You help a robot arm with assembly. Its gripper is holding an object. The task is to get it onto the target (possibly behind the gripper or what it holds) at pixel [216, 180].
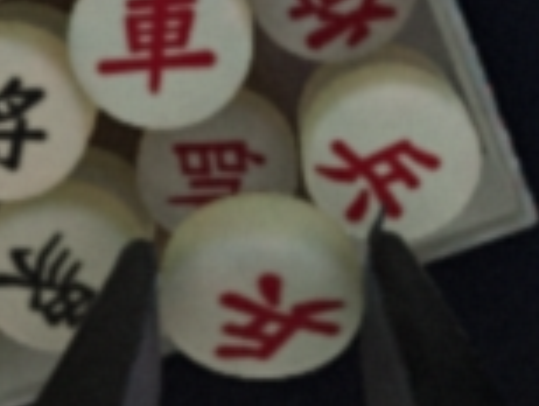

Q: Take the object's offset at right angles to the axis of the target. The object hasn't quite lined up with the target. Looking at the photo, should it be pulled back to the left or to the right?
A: It should be pulled back to the left.

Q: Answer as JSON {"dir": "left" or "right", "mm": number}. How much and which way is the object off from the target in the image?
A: {"dir": "right", "mm": 7.1}

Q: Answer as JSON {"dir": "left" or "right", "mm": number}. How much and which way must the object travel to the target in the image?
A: {"dir": "left", "mm": 7.1}

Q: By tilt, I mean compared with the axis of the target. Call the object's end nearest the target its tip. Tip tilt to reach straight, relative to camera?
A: 12° away from the camera.
